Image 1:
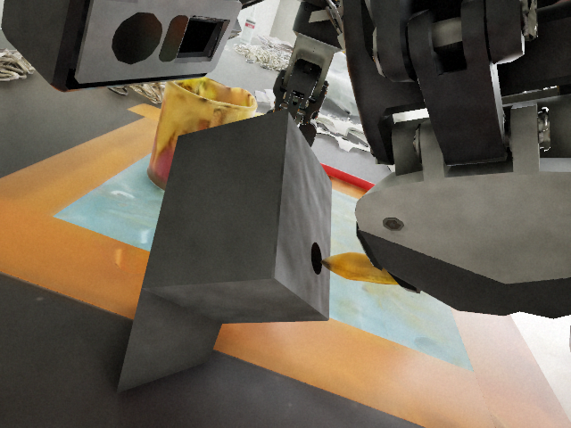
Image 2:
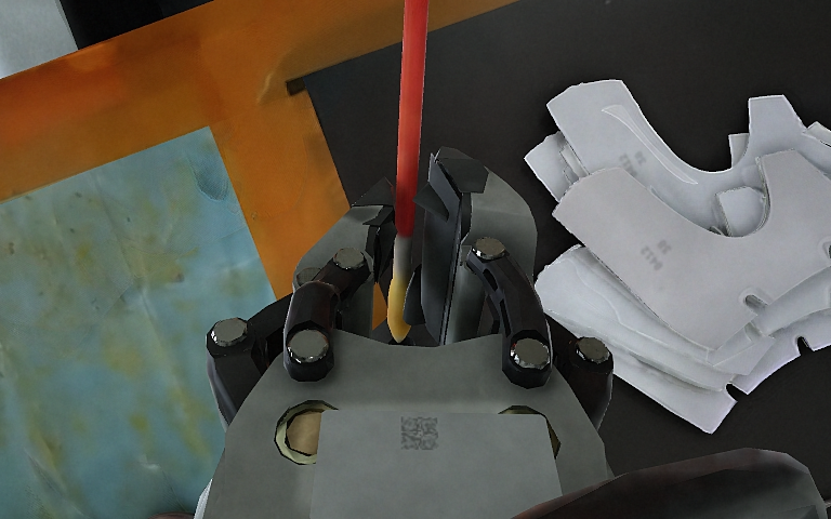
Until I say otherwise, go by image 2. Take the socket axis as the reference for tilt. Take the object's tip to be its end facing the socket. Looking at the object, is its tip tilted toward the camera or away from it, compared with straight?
toward
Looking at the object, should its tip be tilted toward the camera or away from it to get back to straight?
away
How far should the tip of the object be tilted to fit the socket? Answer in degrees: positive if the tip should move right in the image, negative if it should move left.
+11.9°
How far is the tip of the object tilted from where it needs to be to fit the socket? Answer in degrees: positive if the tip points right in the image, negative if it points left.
-11.9°
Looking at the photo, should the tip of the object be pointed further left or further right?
It should be pointed further right.
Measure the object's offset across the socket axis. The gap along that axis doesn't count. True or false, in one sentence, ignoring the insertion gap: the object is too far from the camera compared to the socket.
True, it is too far from the camera.
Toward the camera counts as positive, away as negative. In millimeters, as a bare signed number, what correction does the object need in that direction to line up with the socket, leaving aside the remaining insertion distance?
1.7
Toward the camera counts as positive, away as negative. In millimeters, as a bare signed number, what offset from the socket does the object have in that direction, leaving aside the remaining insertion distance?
-1.7
